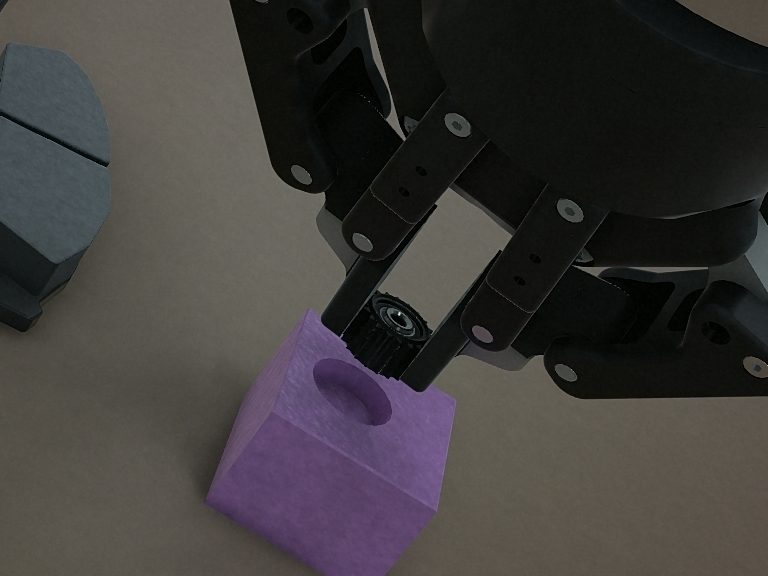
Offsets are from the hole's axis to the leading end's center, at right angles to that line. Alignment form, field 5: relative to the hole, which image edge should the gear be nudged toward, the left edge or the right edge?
Right edge
